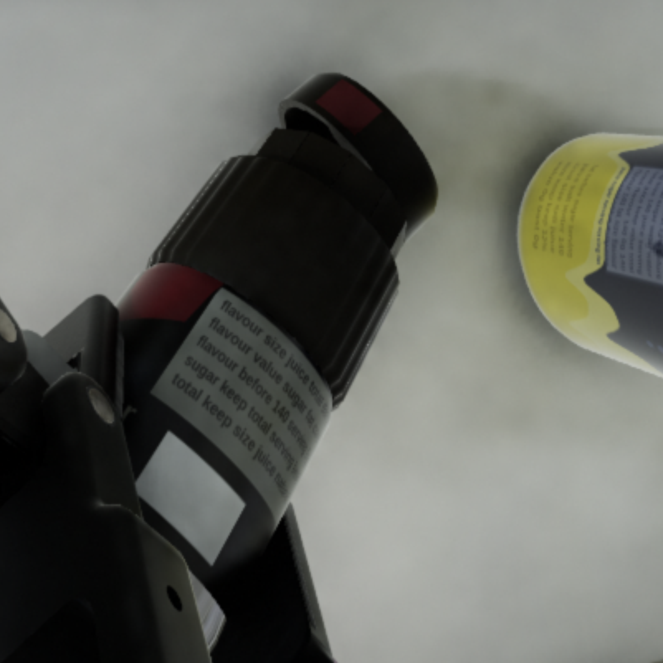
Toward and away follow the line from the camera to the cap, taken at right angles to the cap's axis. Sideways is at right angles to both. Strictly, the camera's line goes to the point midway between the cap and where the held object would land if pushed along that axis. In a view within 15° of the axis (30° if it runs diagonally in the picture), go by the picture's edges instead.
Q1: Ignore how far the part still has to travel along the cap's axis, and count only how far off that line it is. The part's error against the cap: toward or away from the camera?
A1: Toward
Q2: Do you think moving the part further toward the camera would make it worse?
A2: Yes
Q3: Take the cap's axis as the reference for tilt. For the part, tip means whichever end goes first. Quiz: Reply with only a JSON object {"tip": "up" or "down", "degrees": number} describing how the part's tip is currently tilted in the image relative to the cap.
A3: {"tip": "up", "degrees": 13.4}
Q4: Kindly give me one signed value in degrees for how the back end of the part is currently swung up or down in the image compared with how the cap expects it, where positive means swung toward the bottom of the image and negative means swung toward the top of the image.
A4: +13.4°
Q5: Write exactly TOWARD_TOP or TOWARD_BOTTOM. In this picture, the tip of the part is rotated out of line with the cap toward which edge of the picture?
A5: TOWARD_TOP
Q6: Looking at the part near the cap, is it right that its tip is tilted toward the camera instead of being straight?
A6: No
